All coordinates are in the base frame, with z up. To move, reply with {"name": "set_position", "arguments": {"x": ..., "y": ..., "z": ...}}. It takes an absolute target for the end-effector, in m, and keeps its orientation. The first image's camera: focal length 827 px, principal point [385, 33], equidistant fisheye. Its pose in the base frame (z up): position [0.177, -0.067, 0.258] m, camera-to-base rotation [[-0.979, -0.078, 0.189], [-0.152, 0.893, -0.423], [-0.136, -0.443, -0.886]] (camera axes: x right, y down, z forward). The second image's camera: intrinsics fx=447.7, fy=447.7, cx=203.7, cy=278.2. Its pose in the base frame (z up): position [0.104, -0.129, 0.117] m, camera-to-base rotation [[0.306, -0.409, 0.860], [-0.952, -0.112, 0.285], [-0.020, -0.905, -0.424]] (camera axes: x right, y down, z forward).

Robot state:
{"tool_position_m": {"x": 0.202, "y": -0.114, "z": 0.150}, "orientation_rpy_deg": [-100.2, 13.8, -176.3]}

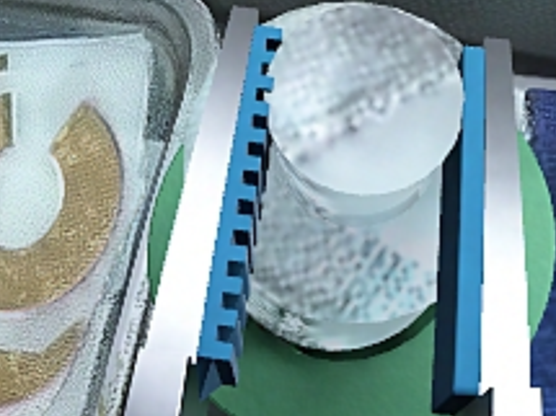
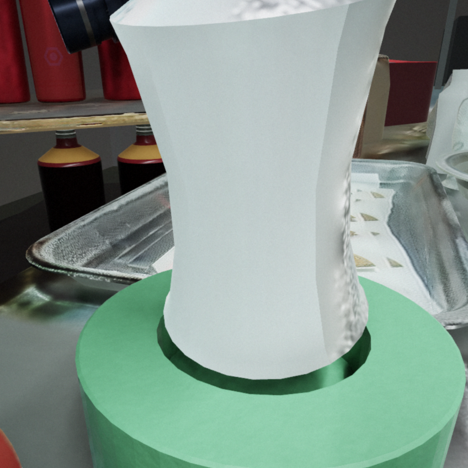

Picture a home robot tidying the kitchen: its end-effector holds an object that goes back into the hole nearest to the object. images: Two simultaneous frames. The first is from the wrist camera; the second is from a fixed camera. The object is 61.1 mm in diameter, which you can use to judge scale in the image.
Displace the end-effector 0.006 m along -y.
{"name": "set_position", "arguments": {"x": 0.202, "y": -0.120, "z": 0.150}}
